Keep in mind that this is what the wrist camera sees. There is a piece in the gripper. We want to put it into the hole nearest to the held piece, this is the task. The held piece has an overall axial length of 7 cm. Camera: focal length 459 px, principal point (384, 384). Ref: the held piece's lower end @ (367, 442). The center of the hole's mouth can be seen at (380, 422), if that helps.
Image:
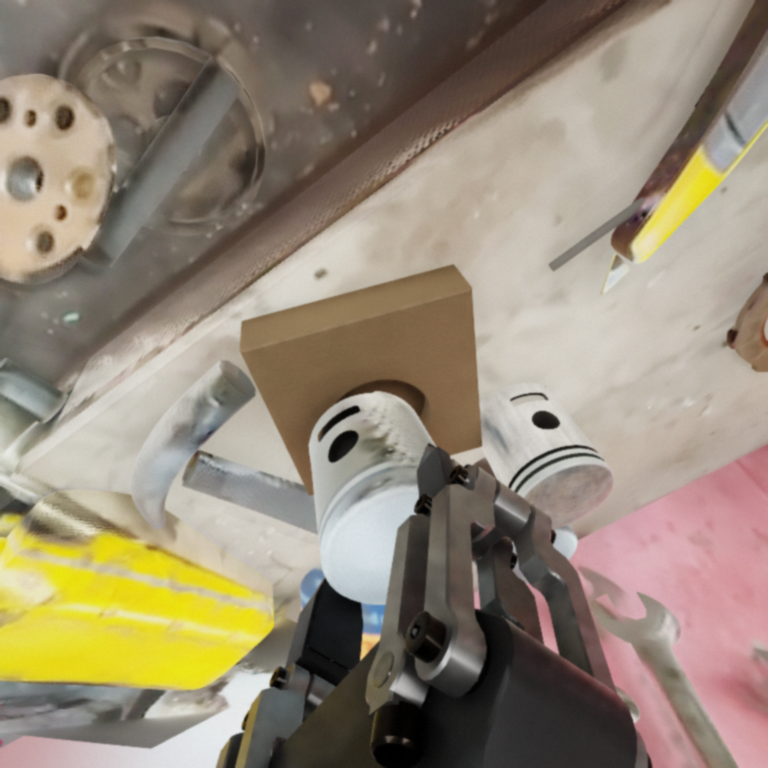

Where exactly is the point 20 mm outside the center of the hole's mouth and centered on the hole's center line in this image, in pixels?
(388, 449)

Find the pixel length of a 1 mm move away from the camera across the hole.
1.3

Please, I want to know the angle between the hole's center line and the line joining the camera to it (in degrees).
44

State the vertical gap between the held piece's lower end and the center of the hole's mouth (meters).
0.0221

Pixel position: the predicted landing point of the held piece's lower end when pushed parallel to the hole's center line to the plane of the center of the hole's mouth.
(360, 412)

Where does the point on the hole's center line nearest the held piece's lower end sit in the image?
(389, 452)

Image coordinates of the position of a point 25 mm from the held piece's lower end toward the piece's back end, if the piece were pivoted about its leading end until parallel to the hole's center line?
(377, 483)

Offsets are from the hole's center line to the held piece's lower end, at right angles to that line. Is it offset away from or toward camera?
Toward

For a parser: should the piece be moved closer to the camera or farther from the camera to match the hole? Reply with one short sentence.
It should be moved farther from the camera.

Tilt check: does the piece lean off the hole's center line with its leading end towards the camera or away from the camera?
Away

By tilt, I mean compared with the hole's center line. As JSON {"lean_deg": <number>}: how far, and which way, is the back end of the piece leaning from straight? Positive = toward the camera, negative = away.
{"lean_deg": 11}

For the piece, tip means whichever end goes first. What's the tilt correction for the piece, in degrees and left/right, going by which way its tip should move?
3° right

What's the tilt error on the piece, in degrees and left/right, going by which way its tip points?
3° left
